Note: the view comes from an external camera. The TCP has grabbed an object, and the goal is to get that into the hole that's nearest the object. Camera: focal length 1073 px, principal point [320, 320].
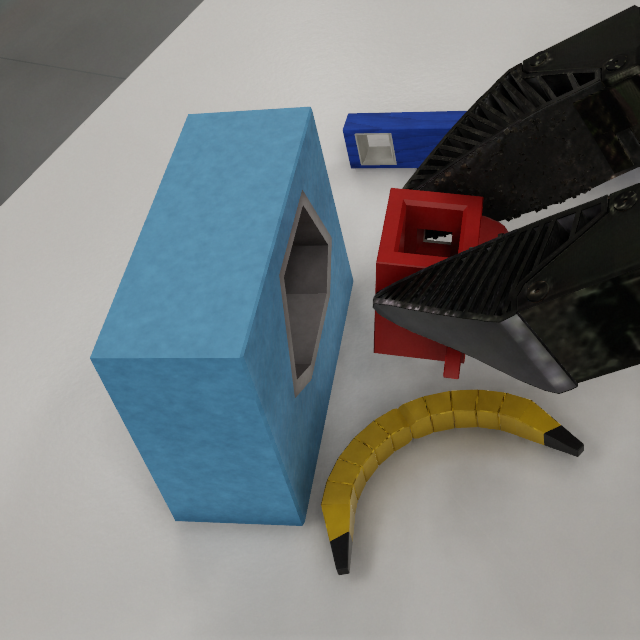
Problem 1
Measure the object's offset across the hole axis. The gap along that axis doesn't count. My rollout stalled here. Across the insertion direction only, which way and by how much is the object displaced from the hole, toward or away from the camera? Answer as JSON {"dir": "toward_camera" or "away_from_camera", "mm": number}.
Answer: {"dir": "toward_camera", "mm": 12}
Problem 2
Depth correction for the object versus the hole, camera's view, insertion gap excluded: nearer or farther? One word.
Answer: farther
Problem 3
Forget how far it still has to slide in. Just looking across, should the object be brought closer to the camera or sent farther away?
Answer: farther away
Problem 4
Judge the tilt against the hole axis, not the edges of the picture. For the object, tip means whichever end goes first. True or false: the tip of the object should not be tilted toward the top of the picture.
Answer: True
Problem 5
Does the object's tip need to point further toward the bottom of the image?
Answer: Yes
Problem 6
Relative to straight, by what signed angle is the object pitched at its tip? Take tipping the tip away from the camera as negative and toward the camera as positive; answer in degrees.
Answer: +7°
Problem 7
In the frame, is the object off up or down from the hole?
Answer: up
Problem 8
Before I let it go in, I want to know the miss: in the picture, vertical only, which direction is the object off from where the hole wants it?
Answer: Up
